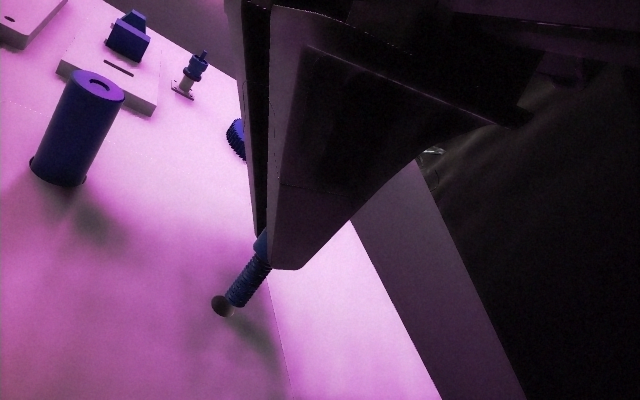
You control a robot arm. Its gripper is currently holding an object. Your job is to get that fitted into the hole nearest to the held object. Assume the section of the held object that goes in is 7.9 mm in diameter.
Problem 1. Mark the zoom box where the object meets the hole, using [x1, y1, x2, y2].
[170, 230, 290, 350]
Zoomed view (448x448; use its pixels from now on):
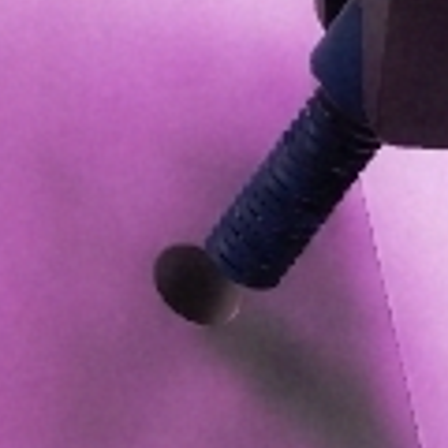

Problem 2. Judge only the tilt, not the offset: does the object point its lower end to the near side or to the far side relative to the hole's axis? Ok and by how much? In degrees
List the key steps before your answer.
Lower end at (241, 261)
10 mm back along its center line: (303, 179)
If it were straight, that would be at (300, 193)
The difference has a component of 15.2 px to the far side
At about 6.94 px/mm, that's 15.2 / 6.94 = 2.2 mm
Its upper end leans asin(2.2 / 10) = 13° that way, so its lower end points to the near side
Answer: 13 deg to the near side
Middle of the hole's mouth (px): (198, 283)
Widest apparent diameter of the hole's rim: 94 px
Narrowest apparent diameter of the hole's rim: 68 px
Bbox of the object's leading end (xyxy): [204, 231, 277, 292]
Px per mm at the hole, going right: 10.7
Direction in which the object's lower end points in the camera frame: [-0.59, 0.79, 0.15]
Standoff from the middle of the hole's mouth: 5.1 mm
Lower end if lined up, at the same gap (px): (227, 249)
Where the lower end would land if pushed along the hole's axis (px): (212, 295)
